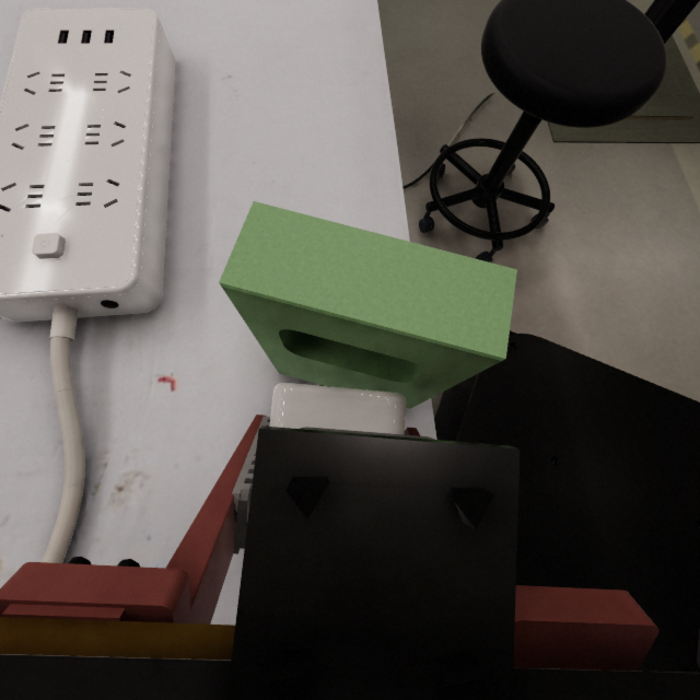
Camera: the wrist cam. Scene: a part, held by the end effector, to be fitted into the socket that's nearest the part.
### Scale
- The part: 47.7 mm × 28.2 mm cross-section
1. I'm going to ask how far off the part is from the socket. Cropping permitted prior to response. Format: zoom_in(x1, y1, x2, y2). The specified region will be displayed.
zoom_in(200, 210, 500, 510)
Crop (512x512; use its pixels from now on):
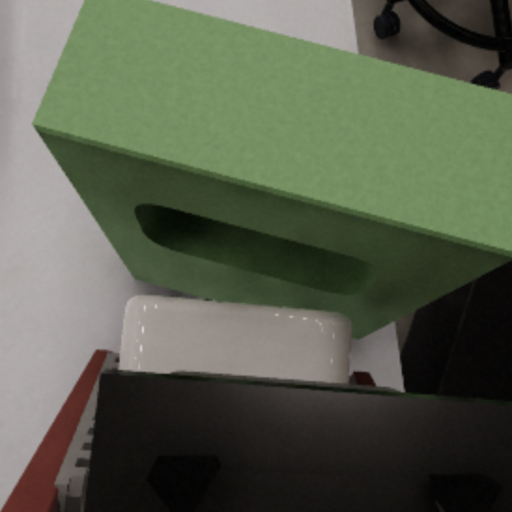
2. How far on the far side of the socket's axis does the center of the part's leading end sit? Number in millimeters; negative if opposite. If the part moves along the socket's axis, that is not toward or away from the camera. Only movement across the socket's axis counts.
6.3
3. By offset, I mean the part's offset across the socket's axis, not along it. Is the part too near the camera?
No
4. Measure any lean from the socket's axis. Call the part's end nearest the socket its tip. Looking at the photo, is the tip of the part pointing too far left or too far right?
It's pointing too far left.
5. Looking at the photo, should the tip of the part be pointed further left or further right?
It should be pointed further right.
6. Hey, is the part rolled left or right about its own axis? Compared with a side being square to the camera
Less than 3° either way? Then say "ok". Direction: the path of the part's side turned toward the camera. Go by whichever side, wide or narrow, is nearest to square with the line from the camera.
ok
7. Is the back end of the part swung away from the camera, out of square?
Yes
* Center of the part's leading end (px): [241, 303]
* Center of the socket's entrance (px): [254, 254]
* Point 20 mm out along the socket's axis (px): [229, 344]
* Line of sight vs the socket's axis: 74°
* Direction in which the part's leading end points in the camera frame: [0.09, -0.99, 0.11]
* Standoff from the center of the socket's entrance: 10.0 mm
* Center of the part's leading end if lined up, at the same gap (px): [242, 298]
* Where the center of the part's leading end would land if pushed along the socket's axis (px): [252, 261]
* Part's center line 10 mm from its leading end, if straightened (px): [229, 347]
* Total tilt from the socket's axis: 15°
